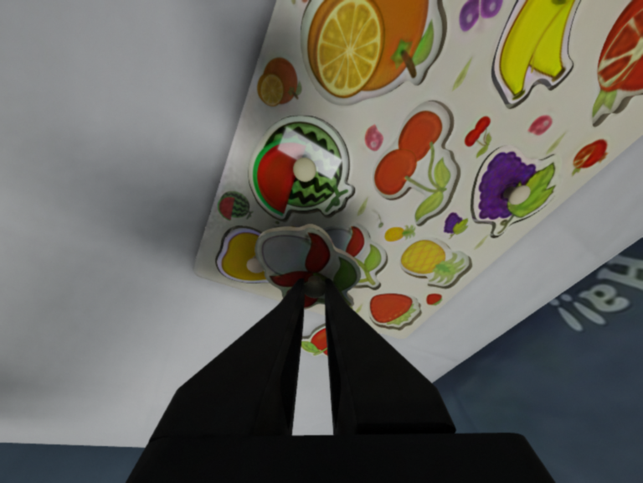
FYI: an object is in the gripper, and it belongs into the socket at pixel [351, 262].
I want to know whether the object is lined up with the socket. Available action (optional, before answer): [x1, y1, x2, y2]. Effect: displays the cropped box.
[160, 140, 490, 470]
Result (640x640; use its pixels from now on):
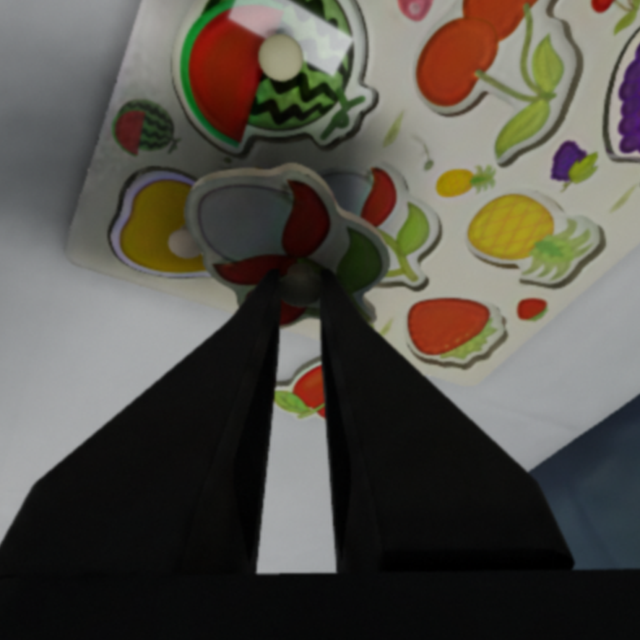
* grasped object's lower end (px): (297, 255)
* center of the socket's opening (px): (372, 237)
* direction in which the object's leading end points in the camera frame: [-0.01, -0.57, 0.82]
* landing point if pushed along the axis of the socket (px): (292, 206)
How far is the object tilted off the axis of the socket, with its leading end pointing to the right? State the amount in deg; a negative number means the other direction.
6
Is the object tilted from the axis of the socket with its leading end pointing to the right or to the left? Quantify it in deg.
right, 6°
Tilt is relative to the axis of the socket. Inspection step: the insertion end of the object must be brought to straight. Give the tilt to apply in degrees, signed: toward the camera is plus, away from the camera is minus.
-4°
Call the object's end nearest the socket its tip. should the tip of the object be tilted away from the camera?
yes
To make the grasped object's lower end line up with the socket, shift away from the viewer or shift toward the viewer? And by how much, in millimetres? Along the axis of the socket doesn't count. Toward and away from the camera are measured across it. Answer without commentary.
away, 24.0 mm
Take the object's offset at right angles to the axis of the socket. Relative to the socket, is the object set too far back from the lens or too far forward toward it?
Too far forward toward the lens, 24.0 mm.
